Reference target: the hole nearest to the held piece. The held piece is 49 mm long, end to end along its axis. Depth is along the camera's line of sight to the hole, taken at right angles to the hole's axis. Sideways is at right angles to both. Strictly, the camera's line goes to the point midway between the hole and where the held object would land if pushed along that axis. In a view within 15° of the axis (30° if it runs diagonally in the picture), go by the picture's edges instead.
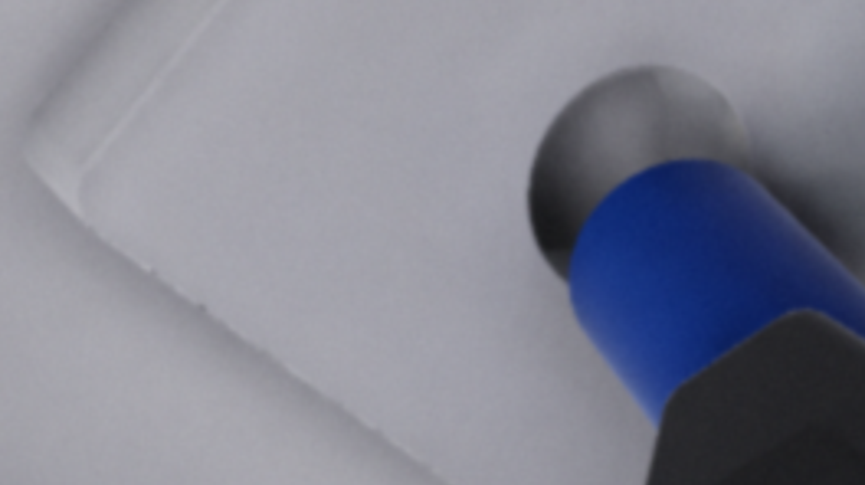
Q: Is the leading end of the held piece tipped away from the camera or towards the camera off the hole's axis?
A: Away
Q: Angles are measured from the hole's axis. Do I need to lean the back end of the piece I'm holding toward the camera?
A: No.
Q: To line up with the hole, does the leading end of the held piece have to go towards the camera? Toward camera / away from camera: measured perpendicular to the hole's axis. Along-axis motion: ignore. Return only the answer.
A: Yes
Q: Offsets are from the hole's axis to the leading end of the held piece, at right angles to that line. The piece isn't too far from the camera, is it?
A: Yes, it is.
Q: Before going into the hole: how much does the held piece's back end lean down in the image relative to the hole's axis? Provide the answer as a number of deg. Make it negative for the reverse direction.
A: 8
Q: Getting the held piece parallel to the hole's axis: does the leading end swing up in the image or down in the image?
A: Down
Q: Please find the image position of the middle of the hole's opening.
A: (642, 185)
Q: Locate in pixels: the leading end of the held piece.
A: (677, 264)
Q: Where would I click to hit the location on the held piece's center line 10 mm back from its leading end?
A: (727, 322)
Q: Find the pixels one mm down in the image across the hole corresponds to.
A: 14.4
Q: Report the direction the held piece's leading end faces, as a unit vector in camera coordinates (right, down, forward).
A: [-0.39, -0.35, 0.85]
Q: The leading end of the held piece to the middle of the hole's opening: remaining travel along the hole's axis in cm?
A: 0.37 cm
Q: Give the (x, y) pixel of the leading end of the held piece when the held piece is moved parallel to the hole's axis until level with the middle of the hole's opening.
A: (653, 249)
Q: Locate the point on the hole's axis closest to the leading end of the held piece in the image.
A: (666, 198)
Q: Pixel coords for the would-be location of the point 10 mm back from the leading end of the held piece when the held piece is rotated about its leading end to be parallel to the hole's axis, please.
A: (745, 306)
